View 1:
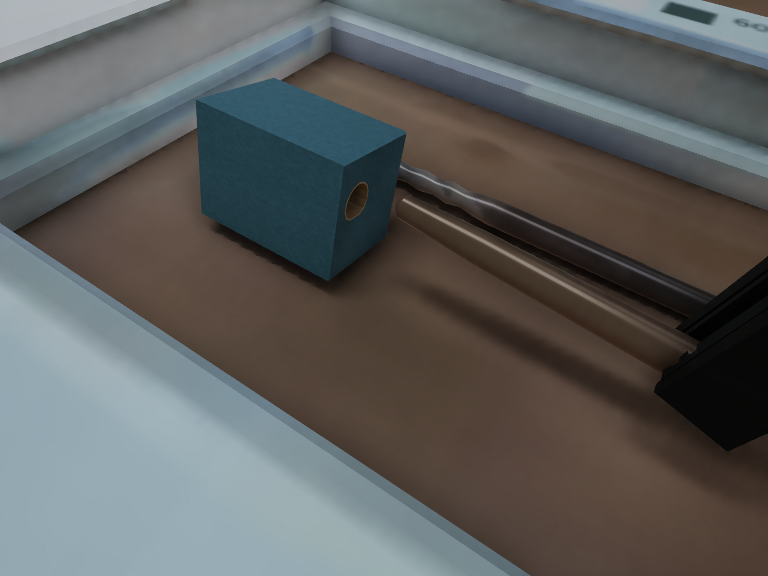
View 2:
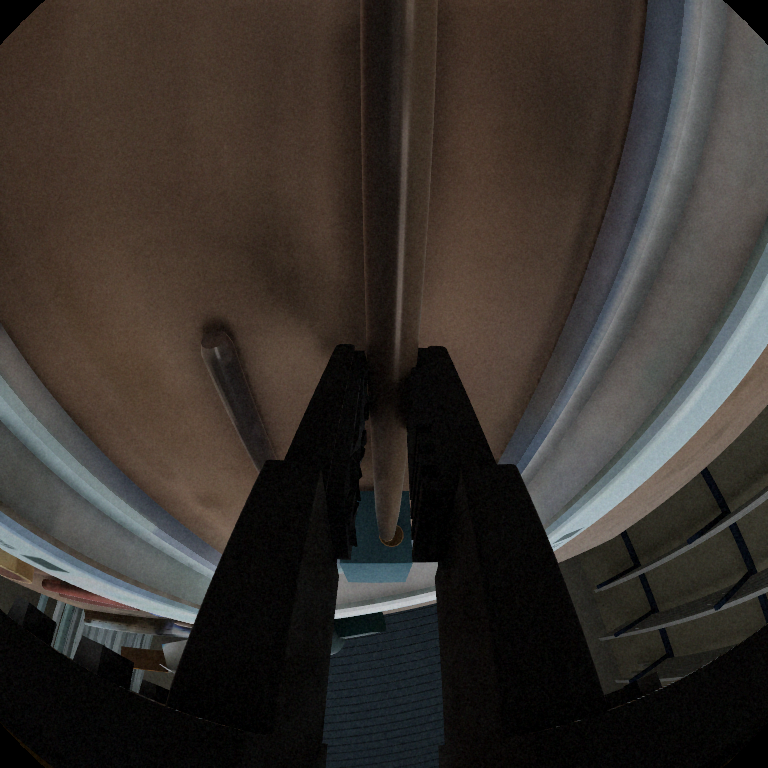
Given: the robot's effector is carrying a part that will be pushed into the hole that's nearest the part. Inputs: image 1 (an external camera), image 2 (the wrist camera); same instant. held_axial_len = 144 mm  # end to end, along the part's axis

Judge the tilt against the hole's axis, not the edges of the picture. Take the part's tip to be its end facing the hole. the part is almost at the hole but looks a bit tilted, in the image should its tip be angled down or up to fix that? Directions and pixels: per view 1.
its tip should be angled down.
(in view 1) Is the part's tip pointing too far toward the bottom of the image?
No
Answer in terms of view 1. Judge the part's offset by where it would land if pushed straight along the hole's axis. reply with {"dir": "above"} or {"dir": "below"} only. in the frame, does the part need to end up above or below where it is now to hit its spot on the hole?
{"dir": "below"}
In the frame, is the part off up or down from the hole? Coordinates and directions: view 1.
up
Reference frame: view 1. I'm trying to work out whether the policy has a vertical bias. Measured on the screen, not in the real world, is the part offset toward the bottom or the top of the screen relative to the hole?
Top
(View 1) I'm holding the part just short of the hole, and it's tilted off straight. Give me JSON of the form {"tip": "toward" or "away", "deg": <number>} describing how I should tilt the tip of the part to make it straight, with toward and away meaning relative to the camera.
{"tip": "away", "deg": 3}
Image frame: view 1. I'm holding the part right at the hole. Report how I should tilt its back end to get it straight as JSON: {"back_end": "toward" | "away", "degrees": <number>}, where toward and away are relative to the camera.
{"back_end": "toward", "degrees": 3}
